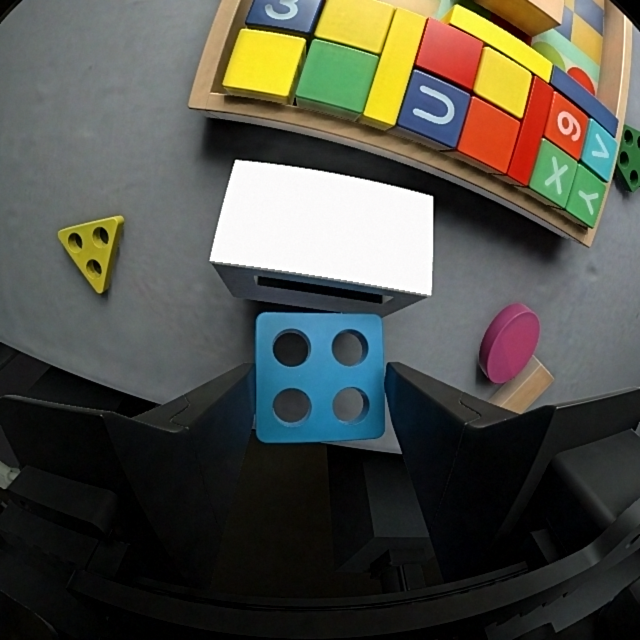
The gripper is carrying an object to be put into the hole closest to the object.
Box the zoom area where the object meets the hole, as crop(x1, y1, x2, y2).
crop(190, 240, 440, 490)
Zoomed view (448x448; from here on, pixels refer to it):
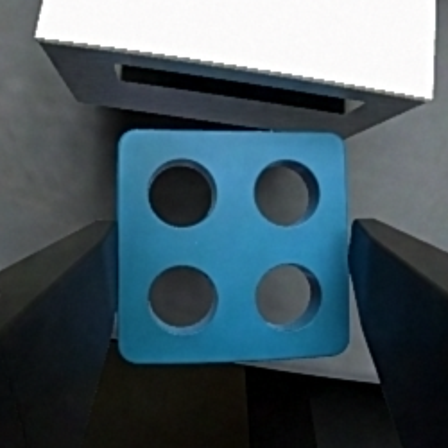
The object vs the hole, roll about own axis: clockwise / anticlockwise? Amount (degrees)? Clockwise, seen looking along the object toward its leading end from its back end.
0 deg
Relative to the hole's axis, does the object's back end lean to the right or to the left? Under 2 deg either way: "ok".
right
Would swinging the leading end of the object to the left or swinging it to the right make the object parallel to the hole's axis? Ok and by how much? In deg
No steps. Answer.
right, 8 deg
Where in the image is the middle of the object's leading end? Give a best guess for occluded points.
(231, 134)
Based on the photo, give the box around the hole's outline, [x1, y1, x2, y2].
[113, 63, 366, 114]
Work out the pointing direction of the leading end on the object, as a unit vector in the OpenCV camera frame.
[-0.01, -0.98, 0.18]
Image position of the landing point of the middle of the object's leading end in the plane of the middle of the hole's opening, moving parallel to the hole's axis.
(237, 90)
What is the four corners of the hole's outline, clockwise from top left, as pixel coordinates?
(113, 63), (366, 102), (344, 114), (118, 80)
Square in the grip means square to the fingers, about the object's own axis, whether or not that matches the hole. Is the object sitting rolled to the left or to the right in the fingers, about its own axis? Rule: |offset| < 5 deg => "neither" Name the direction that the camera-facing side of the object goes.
right
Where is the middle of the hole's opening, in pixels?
(238, 90)
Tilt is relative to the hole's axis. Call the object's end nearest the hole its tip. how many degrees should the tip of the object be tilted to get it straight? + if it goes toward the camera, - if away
+2°
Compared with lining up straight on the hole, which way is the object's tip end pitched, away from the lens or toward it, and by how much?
Away from the lens, 2°
